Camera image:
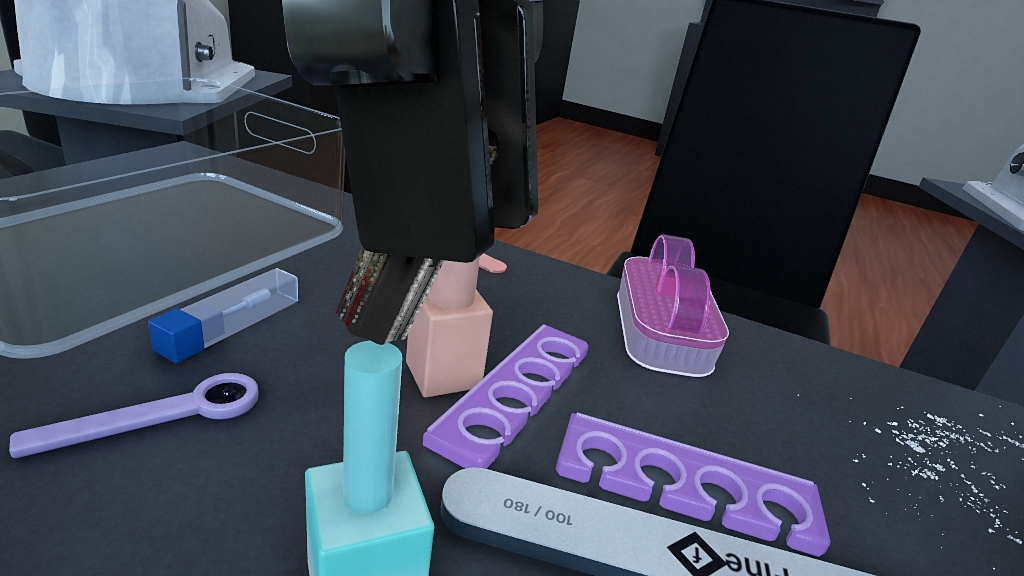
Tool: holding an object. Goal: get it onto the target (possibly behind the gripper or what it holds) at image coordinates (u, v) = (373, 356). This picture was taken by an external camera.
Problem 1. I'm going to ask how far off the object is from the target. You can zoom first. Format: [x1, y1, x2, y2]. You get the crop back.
[310, 190, 500, 380]
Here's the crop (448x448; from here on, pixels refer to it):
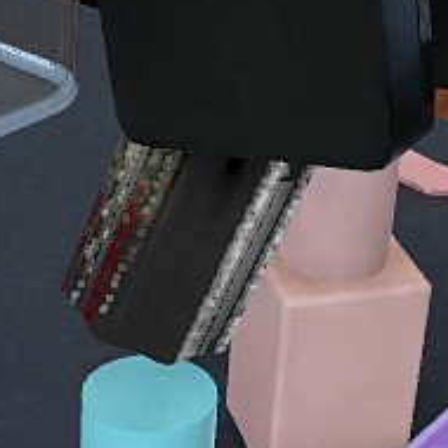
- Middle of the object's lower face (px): (151, 298)
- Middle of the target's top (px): (150, 392)
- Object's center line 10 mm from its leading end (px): (190, 212)
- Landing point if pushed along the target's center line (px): (147, 394)
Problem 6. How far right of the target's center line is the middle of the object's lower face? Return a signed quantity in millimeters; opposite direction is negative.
-0.2
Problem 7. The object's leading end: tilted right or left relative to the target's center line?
Left
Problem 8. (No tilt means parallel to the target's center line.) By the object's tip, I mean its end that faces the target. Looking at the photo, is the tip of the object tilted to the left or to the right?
To the left.
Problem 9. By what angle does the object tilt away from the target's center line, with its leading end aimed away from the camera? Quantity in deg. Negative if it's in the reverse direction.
+10
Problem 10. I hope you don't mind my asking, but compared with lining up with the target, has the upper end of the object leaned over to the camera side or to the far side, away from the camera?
Camera side
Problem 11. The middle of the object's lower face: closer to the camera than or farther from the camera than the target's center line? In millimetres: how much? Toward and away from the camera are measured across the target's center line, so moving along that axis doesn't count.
0.3 mm closer
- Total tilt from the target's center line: 19°
